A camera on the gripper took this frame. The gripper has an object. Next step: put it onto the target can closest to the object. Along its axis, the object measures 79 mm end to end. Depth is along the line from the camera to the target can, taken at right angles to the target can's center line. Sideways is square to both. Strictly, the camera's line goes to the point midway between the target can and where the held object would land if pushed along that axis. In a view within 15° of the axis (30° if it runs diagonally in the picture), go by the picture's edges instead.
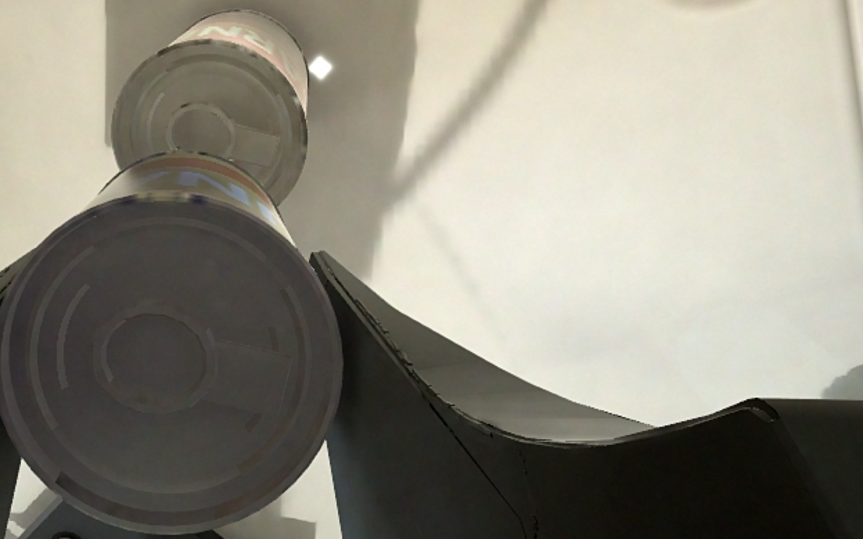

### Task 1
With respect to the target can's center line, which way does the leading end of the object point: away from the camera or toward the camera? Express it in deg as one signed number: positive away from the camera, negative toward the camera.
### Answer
+14

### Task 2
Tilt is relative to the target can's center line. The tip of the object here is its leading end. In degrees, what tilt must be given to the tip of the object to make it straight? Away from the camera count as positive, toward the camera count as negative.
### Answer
-14°

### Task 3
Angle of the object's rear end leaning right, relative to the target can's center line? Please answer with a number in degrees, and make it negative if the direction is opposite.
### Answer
+2

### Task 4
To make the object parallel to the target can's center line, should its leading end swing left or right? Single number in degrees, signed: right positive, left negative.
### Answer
+2

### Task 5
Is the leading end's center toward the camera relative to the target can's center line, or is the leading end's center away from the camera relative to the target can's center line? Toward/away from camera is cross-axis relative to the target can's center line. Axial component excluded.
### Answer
Away

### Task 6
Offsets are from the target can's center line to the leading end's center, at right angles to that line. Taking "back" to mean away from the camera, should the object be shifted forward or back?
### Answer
forward

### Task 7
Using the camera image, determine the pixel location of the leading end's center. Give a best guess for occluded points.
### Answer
(184, 252)

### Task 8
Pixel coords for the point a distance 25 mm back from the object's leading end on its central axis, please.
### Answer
(180, 276)

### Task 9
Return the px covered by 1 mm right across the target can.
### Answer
3.7

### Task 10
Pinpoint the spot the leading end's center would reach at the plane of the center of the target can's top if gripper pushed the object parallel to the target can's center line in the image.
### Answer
(193, 228)

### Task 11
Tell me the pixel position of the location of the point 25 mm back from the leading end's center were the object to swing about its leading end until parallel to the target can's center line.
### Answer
(165, 297)
